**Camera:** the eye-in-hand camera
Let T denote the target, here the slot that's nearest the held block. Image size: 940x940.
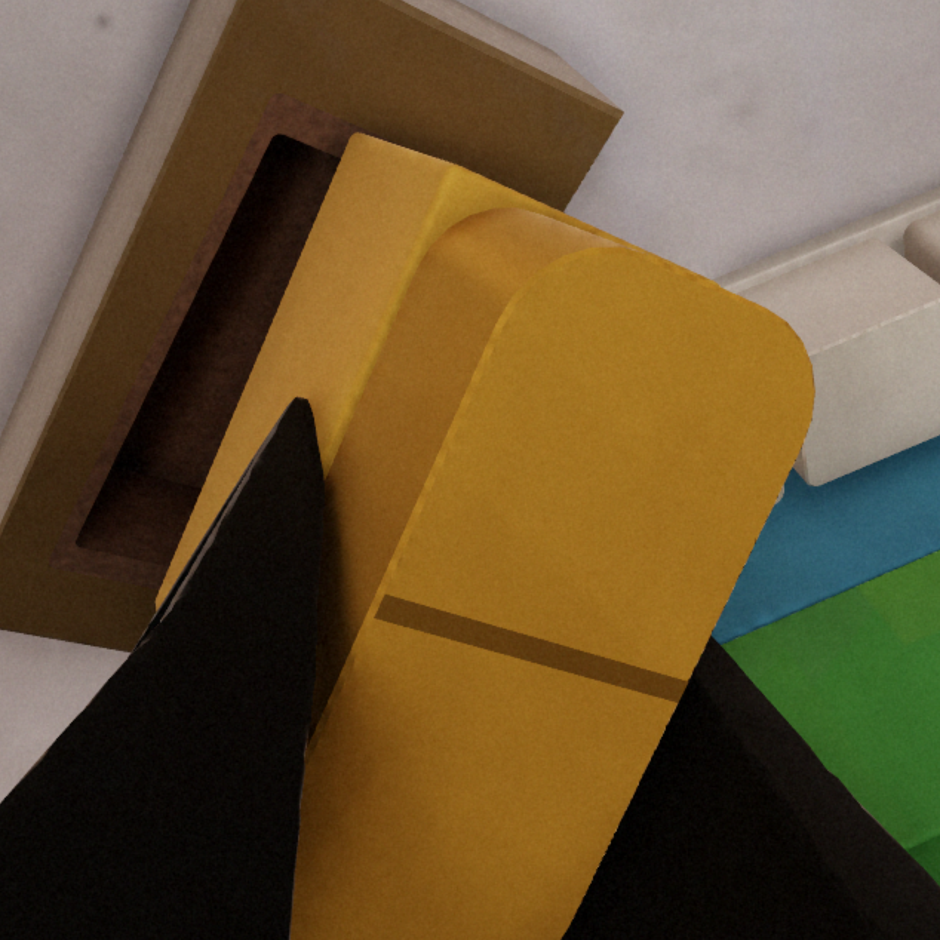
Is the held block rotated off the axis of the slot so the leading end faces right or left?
left

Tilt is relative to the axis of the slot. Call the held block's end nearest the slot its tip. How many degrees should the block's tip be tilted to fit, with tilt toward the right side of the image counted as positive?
5°

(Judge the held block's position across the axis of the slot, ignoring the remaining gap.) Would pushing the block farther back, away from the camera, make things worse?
No

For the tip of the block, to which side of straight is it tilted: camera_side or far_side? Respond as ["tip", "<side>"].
["tip", "far_side"]

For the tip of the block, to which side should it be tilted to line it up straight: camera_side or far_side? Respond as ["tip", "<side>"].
["tip", "camera_side"]

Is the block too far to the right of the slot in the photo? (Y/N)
Y

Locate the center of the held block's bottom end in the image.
(362, 413)

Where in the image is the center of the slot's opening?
(280, 390)

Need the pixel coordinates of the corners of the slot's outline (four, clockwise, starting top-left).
(275, 131), (501, 225), (285, 592), (73, 546)

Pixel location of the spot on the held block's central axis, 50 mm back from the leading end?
(503, 604)

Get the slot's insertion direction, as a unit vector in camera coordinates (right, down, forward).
[-0.25, -0.50, 0.83]

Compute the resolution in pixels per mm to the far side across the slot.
6.4

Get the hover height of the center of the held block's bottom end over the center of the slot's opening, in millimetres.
10.8 mm

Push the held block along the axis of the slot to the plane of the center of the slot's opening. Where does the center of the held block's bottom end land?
(345, 365)

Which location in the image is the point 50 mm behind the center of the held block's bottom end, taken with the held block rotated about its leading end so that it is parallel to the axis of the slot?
(484, 748)

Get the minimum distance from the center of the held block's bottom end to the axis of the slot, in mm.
8.9 mm
